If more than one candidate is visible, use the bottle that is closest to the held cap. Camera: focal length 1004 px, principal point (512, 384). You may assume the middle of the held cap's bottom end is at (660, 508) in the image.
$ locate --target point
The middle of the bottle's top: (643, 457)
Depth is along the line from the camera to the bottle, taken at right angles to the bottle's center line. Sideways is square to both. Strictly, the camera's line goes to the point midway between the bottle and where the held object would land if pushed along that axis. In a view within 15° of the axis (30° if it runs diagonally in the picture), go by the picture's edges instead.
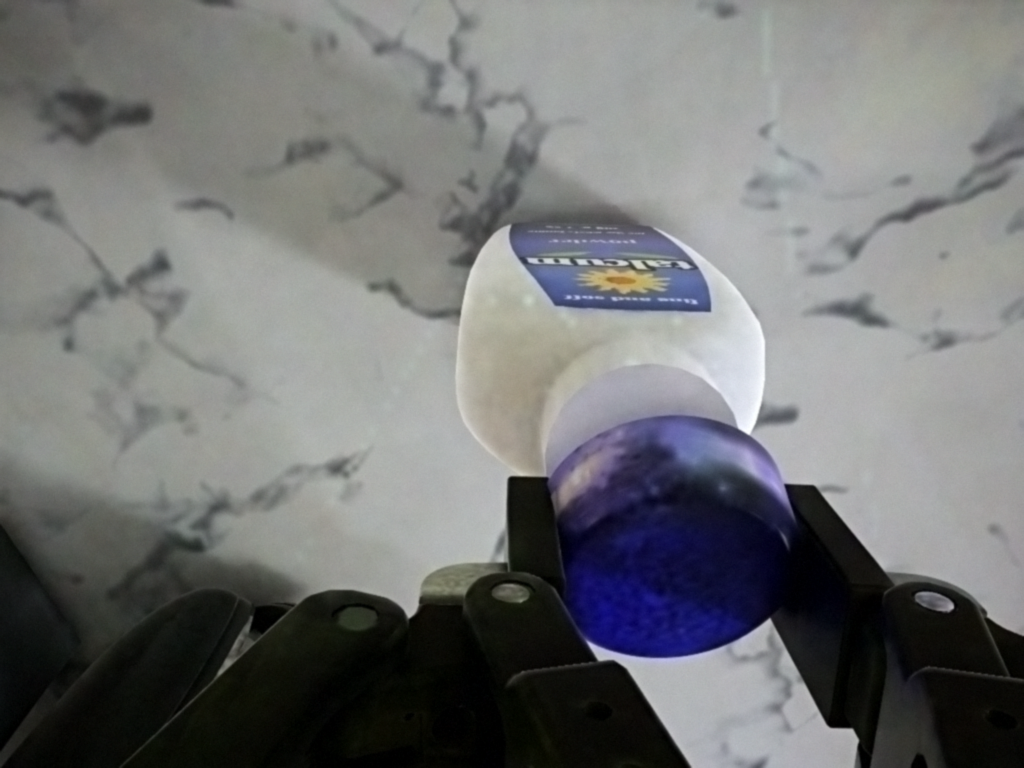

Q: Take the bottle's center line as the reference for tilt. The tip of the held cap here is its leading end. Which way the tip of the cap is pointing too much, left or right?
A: It points too much to the right.

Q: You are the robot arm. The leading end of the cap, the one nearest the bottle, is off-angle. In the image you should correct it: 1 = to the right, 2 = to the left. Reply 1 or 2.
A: 2

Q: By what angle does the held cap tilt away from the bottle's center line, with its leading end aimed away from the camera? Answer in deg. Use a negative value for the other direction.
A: -17

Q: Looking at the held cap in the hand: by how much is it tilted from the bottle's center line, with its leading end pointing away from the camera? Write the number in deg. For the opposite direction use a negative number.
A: -17
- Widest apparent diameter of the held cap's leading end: 246 px
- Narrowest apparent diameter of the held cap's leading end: 173 px
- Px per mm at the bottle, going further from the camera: 5.0
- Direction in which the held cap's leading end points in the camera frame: [-0.02, -0.60, 0.80]
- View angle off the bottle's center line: 24°
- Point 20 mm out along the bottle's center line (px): (661, 504)
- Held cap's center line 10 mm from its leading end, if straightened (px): (670, 536)
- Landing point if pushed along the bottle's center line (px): (641, 460)
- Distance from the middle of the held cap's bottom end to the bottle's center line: 1 mm
